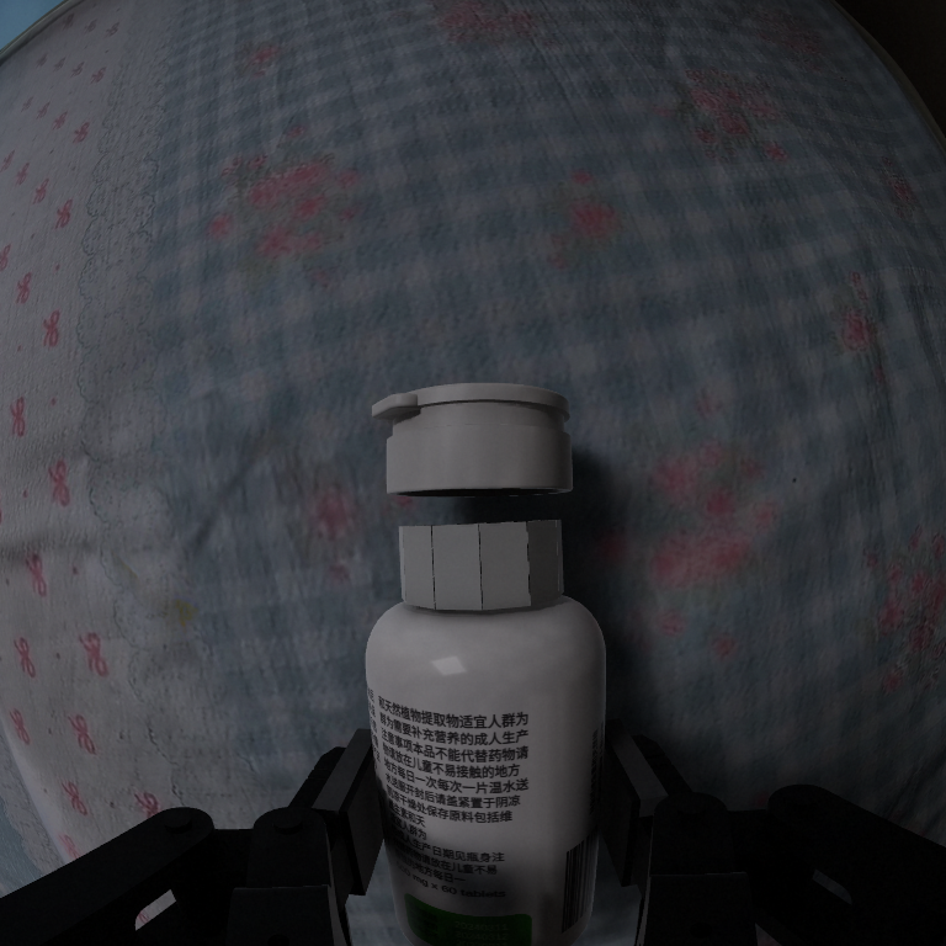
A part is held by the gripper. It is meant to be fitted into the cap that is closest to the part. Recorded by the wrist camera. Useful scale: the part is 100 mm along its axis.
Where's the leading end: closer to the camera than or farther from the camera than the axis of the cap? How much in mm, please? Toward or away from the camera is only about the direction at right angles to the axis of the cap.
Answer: Unclear from this view: somewhere between 8.0 mm closer and 15.0 mm farther. I'd look again from closer, or from another side.
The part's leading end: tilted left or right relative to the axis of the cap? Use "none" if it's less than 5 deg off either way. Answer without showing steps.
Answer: none
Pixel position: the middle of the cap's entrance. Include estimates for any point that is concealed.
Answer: (479, 493)
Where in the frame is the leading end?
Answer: (479, 523)
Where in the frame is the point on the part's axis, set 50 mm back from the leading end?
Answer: (488, 753)
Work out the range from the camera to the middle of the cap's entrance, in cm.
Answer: 10.0 cm
